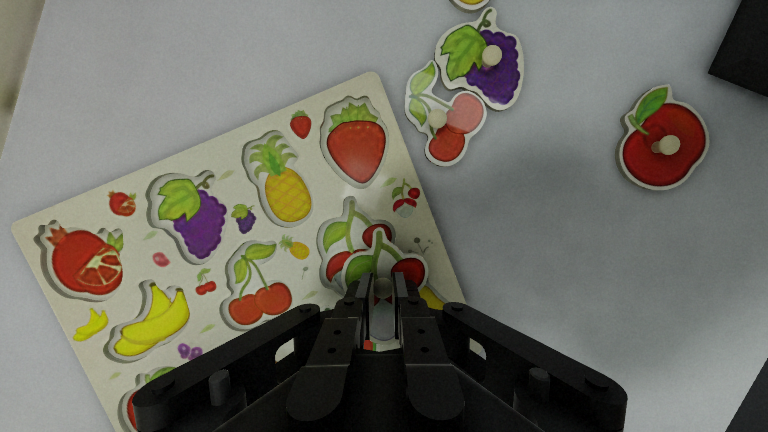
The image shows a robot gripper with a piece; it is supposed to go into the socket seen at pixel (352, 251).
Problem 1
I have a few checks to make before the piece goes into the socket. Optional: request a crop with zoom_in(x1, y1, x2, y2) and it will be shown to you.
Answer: zoom_in(210, 130, 490, 410)
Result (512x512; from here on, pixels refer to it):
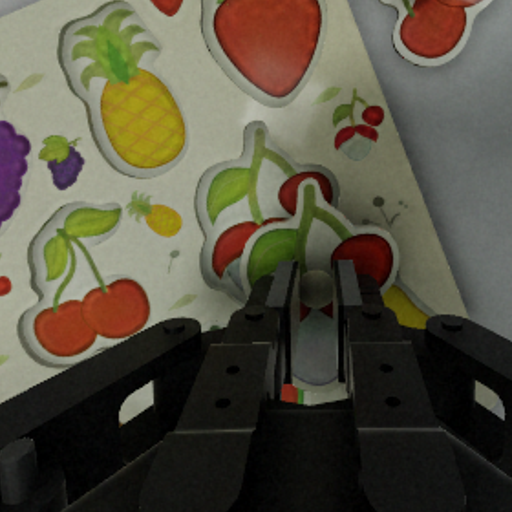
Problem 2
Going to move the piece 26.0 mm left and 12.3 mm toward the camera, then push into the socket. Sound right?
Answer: Yes. It's already straight, so go ahead.
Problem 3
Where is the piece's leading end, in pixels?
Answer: x=312, y=286
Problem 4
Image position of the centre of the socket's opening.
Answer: x=261, y=221
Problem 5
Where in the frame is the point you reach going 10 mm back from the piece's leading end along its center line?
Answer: x=312, y=296
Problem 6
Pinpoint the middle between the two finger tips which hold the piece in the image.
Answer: x=316, y=296
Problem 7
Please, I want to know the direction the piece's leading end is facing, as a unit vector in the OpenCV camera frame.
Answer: [0.01, -0.07, 1.00]
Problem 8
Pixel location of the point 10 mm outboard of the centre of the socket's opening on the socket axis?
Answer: x=257, y=227
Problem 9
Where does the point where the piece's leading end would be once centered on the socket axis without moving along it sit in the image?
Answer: x=253, y=233
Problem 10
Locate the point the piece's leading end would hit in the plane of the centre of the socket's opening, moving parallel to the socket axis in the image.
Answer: x=314, y=269
